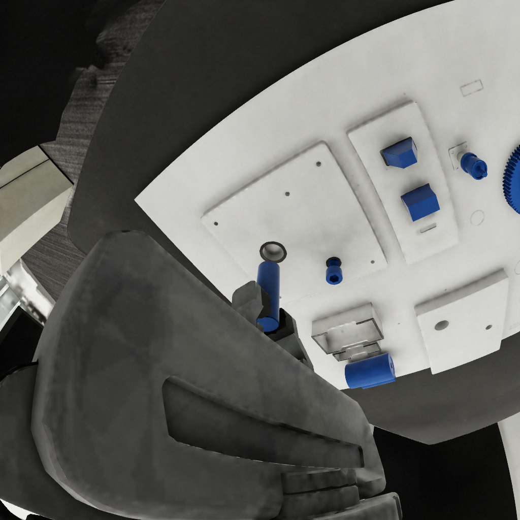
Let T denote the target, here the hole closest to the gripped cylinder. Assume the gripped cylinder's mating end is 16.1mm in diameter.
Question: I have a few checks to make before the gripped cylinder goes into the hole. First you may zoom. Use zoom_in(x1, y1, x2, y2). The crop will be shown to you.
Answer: zoom_in(180, 210, 320, 350)
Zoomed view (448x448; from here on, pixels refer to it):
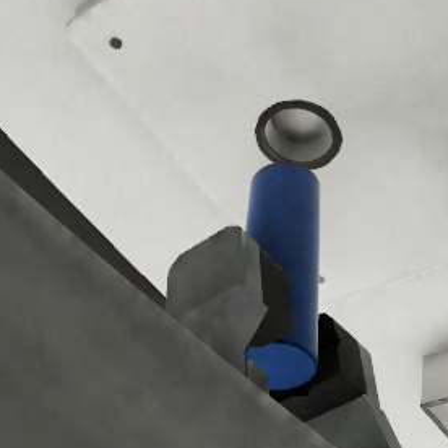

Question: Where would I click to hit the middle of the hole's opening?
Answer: (298, 136)

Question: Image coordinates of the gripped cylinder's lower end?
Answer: (285, 187)

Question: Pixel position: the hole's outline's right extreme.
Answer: (331, 144)

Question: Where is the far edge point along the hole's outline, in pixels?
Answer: (291, 162)

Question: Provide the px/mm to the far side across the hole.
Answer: 3.2

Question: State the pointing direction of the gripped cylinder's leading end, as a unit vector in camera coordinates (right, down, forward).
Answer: [0.06, -0.64, 0.77]

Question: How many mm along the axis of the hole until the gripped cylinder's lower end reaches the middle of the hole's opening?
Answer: 21.5 mm

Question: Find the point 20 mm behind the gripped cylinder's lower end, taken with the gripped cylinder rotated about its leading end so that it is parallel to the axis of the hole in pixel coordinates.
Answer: (270, 248)

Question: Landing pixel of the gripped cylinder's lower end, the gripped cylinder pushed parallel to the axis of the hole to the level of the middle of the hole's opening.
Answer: (298, 131)

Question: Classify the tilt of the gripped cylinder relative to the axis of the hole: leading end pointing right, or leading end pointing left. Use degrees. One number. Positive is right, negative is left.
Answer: -7

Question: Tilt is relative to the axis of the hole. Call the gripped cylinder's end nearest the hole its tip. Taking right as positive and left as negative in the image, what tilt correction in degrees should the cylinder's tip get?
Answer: 7°

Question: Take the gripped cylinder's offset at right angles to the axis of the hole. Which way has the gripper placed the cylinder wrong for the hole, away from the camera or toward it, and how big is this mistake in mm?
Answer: Toward the camera, 1.8 mm.

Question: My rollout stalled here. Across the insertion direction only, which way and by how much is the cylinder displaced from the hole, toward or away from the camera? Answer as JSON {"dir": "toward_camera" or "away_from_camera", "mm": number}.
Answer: {"dir": "toward_camera", "mm": 1.8}
